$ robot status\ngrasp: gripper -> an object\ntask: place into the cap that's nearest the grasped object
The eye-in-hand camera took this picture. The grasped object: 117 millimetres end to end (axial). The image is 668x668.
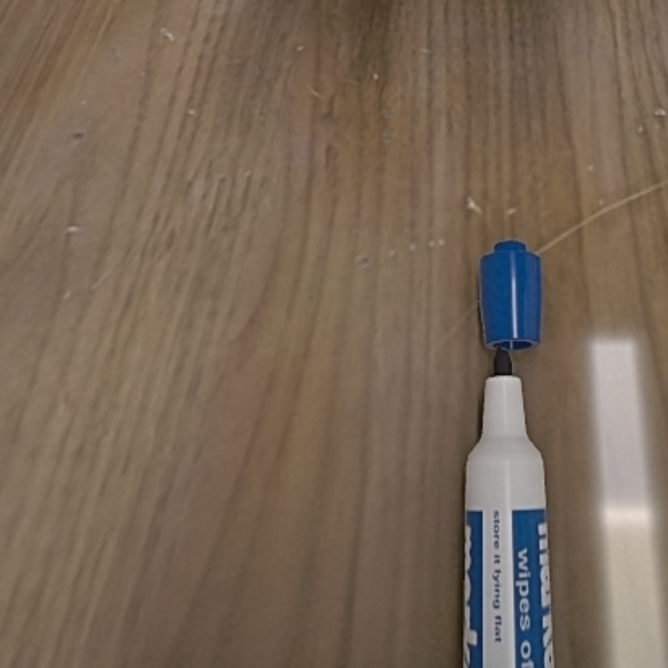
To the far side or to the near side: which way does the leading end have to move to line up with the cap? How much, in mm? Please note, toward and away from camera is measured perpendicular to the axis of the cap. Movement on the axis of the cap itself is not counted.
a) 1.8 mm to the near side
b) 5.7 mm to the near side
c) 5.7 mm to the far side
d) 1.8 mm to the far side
c
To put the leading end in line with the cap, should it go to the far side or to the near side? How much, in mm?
Far side, 5.7 mm
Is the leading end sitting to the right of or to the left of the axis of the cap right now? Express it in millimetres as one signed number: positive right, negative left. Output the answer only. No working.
-3.2
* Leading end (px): [500, 344]
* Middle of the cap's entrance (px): [512, 345]
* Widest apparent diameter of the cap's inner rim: 39 px
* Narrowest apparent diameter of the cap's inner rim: 8 px
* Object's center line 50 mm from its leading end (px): [504, 583]
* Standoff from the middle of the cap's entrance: 0.8 mm
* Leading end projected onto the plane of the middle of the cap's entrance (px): [500, 341]
